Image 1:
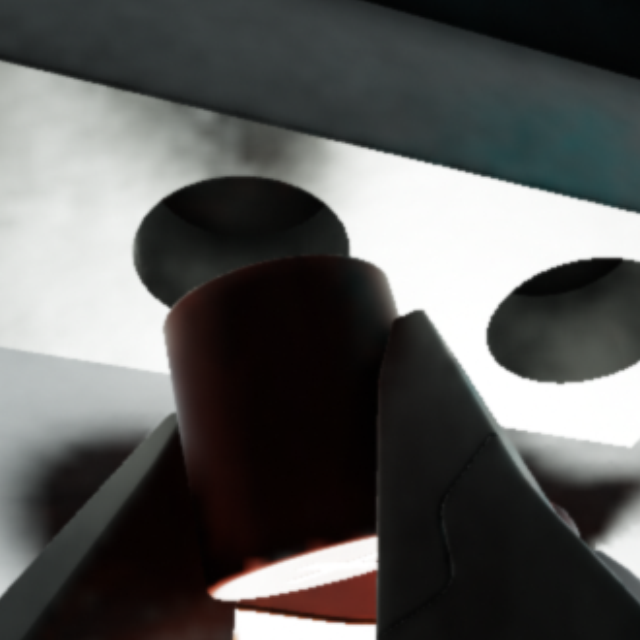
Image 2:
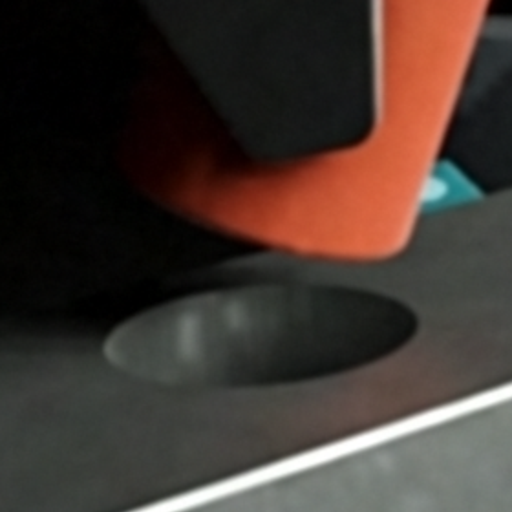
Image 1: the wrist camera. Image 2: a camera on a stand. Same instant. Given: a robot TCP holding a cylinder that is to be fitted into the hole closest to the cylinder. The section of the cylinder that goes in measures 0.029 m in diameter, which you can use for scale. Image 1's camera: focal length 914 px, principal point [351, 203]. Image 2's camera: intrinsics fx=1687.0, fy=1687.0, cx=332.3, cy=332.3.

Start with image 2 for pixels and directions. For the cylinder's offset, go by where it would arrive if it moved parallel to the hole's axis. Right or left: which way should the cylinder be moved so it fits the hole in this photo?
left

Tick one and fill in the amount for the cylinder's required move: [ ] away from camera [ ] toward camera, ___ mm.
Toward camera, 5.4 mm

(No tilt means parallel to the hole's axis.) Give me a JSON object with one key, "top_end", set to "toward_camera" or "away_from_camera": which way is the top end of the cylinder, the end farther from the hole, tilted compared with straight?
{"top_end": "toward_camera"}

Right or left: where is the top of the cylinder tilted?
right
